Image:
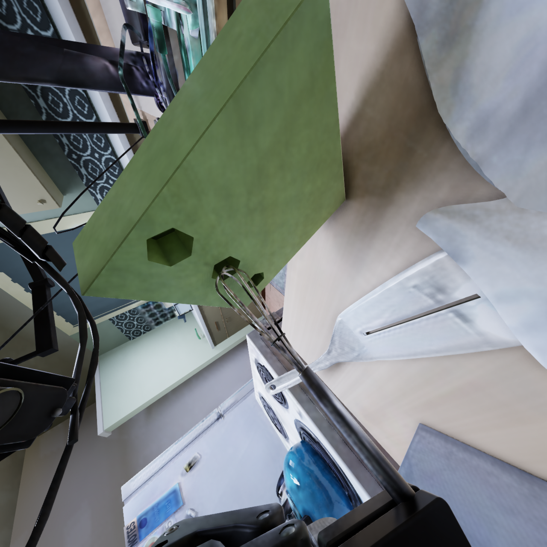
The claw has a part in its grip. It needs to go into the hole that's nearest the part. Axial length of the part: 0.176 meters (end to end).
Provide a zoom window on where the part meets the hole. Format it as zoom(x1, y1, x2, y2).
zoom(150, 220, 300, 370)
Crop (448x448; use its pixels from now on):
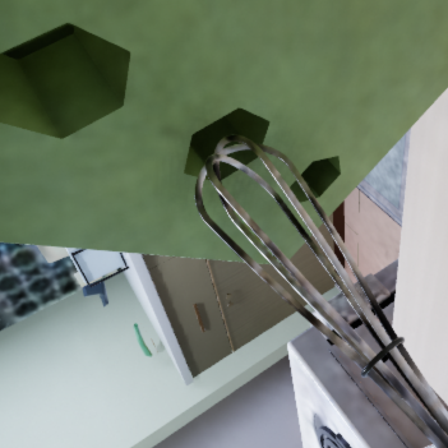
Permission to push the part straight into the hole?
Not yet. Tilt the part's rear end 4.3° towards the camera, pivoting on its leading end. Move the part 0.0022 m right and 0.0057 m away from the camera. Then push it straight in.
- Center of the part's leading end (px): [216, 149]
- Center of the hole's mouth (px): [228, 146]
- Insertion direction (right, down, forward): [-0.62, -0.64, 0.45]
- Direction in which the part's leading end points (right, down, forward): [-0.64, -0.67, 0.38]
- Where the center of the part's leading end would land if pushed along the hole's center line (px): [207, 138]
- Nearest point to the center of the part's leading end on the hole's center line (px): [236, 157]
